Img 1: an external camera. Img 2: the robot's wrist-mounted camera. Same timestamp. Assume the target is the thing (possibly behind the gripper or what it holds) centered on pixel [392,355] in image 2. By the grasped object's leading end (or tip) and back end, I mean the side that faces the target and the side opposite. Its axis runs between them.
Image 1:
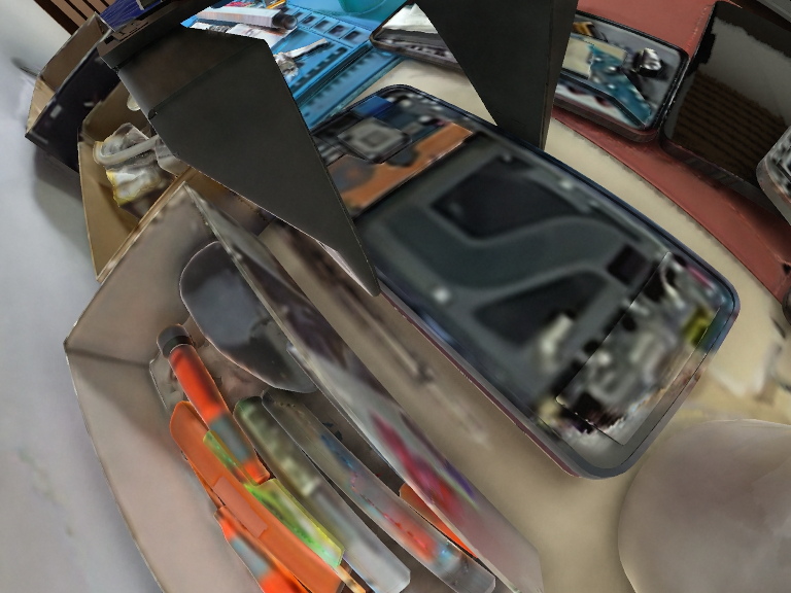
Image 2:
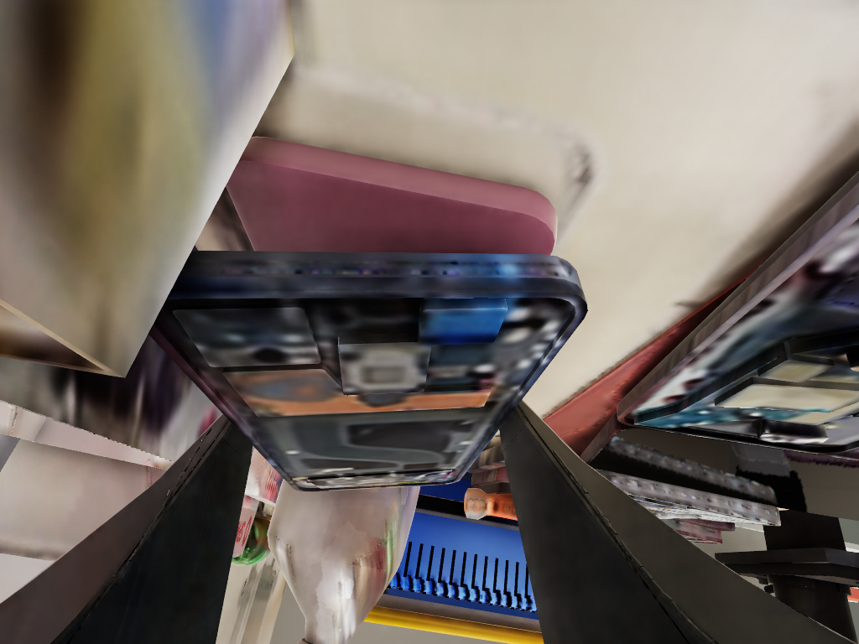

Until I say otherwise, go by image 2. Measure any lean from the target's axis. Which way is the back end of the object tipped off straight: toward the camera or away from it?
The back end is tipped toward the camera.
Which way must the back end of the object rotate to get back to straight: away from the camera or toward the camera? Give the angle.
Away from the camera, 5°
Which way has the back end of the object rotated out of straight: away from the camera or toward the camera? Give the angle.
Toward the camera, 5°
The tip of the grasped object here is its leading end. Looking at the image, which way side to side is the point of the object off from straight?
Left
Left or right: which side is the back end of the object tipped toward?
Right
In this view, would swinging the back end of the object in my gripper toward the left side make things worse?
No
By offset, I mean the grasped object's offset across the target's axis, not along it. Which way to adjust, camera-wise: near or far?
Far.
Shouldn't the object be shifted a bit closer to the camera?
No
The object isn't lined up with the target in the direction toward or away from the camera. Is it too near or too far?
Too near
